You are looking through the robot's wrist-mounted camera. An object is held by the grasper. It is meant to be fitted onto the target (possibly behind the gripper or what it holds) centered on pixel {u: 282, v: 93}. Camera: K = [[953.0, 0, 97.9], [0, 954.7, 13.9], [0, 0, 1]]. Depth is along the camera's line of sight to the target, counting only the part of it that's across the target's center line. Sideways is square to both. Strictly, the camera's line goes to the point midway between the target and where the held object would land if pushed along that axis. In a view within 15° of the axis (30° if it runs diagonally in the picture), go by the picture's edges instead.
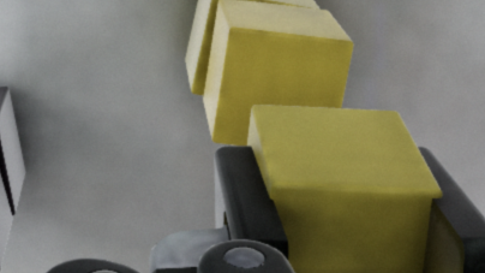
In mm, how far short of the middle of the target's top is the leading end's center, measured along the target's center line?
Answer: 28.1 mm

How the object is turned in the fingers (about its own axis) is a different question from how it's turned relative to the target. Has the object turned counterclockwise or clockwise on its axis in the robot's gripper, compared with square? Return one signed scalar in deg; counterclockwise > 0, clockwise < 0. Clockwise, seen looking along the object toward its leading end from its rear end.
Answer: -3

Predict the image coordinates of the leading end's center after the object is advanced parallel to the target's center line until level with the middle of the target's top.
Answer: (289, 112)

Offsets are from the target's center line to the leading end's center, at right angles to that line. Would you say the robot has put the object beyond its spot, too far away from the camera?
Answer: Yes

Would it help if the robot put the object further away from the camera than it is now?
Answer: No

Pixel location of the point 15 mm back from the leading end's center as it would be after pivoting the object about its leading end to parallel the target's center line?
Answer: (332, 207)

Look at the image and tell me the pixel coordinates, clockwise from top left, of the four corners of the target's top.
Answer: (229, 26), (356, 41), (332, 159), (210, 144)

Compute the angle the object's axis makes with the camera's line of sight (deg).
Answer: 34°

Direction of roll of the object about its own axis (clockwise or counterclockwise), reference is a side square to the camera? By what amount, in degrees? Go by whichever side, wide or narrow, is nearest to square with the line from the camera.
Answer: clockwise, 23°

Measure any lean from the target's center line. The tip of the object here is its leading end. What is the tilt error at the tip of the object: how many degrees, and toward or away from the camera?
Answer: 7° toward the camera

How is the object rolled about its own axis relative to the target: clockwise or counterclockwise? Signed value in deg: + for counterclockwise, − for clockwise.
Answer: +4

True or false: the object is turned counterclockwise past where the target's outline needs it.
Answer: True

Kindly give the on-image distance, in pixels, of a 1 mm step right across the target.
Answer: 4.9

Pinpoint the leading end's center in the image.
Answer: (315, 169)

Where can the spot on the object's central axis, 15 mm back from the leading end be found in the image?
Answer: (332, 218)
